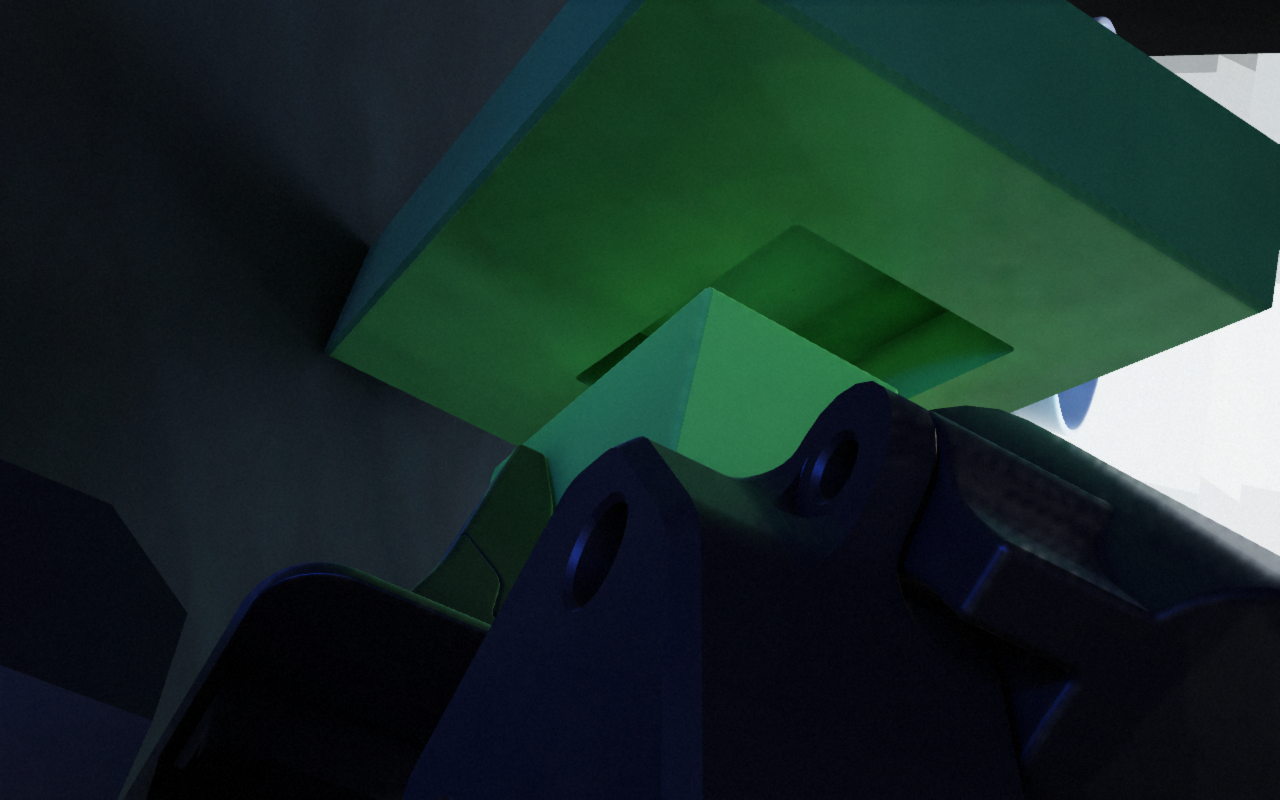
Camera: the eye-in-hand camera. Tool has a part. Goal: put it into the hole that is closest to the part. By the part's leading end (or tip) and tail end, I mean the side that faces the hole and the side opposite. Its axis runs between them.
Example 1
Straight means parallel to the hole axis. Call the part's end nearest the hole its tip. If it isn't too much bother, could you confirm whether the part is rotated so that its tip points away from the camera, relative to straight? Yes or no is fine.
Yes
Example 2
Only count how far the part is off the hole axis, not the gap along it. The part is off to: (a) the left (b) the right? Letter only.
a
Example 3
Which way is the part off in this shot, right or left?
It's off to the left.
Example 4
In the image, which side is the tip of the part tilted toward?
Left
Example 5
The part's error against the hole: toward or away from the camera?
Toward
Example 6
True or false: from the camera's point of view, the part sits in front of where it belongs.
True
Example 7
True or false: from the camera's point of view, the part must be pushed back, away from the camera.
True
